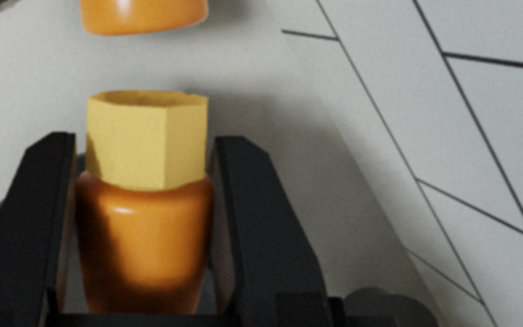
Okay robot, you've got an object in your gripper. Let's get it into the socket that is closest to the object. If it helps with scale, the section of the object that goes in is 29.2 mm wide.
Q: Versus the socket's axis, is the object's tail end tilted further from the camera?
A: No

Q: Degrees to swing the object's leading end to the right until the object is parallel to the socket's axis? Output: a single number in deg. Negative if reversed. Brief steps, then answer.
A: Leading end at (149, 97)
50 mm back along its center line: (142, 296)
If it were straight, that would be at (171, 283)
The difference has a component of 29.6 px to the left
At about 3.89 px/mm, that's 29.6 / 3.89 = 7.6 mm
Its tail end leans asin(7.6 / 50) = 9° that way, so its leading end points to the right
Answer: -9

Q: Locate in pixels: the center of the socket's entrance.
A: (146, 27)

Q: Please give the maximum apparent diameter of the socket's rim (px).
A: 106

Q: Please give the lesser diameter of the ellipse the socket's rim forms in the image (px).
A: 11

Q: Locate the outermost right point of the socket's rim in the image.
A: (198, 21)

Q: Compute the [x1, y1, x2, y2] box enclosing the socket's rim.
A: [93, 19, 199, 35]

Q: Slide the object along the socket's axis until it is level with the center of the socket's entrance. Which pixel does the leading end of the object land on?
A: (142, 34)
